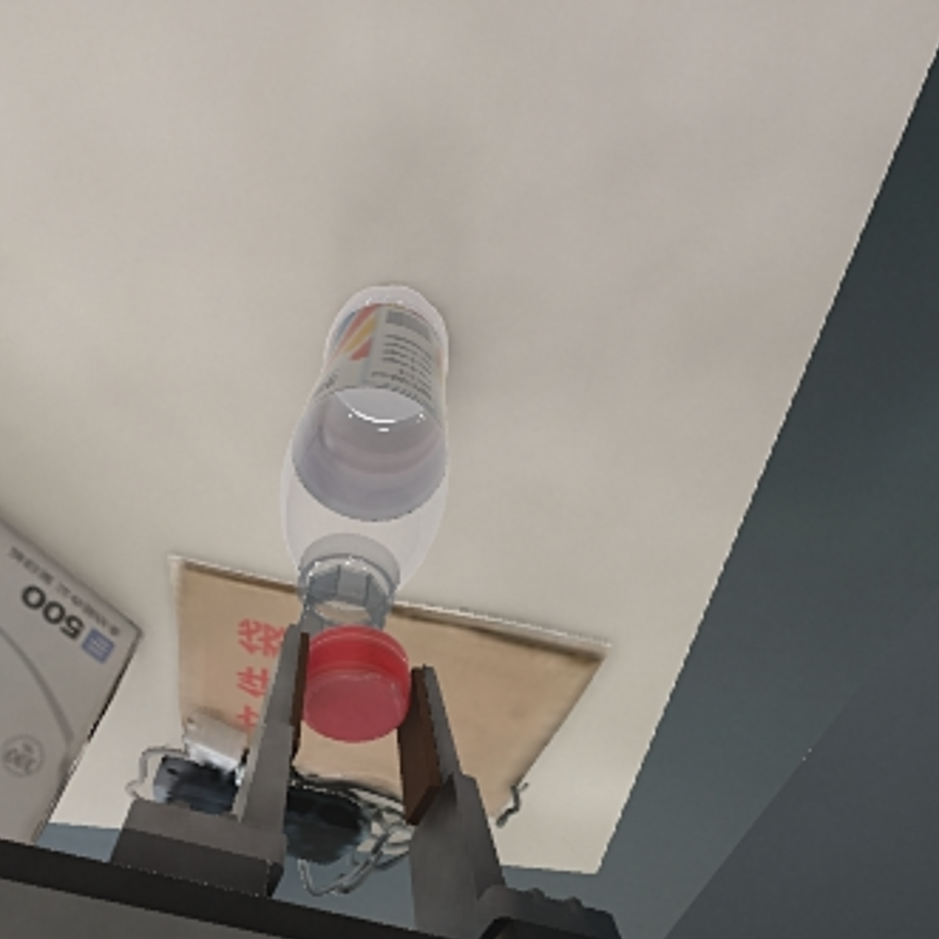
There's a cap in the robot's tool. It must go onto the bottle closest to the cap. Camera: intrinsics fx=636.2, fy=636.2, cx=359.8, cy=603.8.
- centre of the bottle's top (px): (340, 628)
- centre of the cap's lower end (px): (354, 664)
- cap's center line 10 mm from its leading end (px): (353, 689)
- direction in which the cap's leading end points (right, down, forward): [0.05, -0.63, 0.77]
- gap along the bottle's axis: 11 mm
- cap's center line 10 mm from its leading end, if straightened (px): (351, 690)
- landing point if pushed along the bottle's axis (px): (358, 636)
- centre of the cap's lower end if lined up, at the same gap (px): (335, 656)

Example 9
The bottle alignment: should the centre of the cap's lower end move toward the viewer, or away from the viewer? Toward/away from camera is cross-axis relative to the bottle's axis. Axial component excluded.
toward
